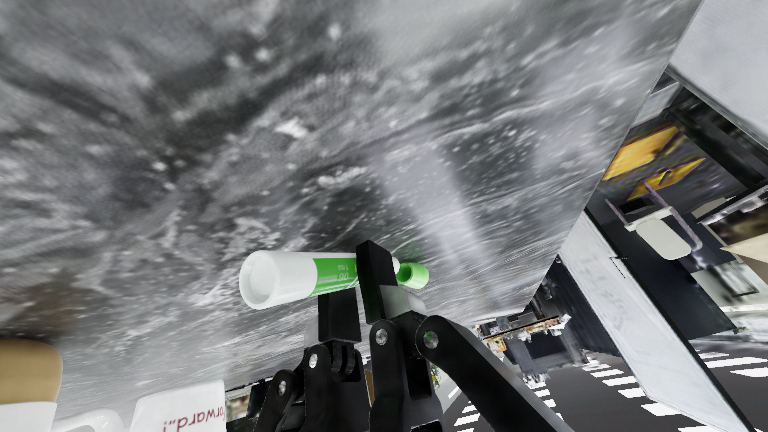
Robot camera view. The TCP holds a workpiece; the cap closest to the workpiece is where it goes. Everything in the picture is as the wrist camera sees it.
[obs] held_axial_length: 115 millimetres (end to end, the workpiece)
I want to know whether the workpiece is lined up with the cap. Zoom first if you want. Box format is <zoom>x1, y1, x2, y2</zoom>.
<zoom>340, 210, 440, 310</zoom>
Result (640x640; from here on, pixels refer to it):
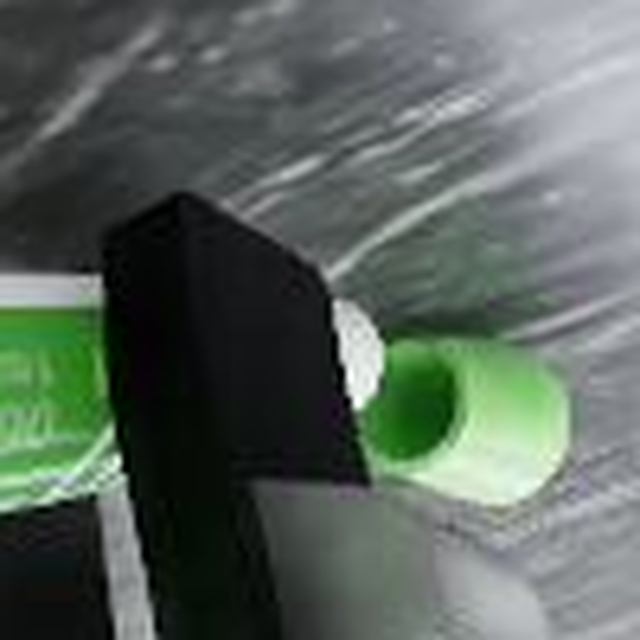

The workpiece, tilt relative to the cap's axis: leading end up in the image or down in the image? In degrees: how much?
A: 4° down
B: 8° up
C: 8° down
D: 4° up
B

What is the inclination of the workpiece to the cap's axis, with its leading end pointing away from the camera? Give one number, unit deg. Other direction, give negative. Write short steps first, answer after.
Leading end at (375, 360)
50 mm back along its center line: (146, 386)
If it were straight, that would be at (86, 281)
The difference has a component of 76.2 px closer to the camera
At about 9.02 px/mm, that's 76.2 / 9.02 = 8.4 mm
Its back end leans asin(8.4 / 50) = 10° that way, so its leading end points farther from the camera
Final answer: 10

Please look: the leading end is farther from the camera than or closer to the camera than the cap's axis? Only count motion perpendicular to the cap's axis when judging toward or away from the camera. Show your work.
Leading end at (375, 360), cap at (405, 400)
Gap along the axis ≈ 1.3 mm
Pushed straight in, it lands at (381, 362)
Its miss has a component of 32.6 px farther from the camera
Scale that way ≈ 7.89 px/mm
Offset = 32.6 / 7.89 = 4.1 mm
Final answer: farther

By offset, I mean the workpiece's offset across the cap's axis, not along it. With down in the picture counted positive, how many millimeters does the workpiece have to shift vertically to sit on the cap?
3.4 mm

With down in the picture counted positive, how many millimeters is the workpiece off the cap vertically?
-3.4 mm
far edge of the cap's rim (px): (356, 388)
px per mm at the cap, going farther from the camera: 8.0
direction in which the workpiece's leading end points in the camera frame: [0.43, 0.13, 0.89]
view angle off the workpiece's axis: 23°
